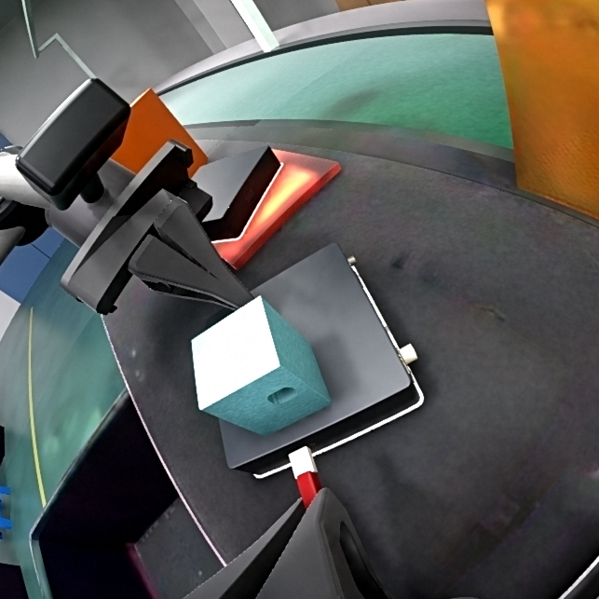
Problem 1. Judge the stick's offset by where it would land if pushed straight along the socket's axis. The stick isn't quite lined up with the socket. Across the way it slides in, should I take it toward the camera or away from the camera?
toward

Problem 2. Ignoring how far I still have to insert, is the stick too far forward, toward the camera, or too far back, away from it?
It's too far back.

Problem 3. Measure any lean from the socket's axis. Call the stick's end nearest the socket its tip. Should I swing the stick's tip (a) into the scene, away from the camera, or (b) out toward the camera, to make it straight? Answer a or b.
b

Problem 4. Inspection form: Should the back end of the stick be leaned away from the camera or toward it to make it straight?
The back end should be leaned 5° away from the camera.
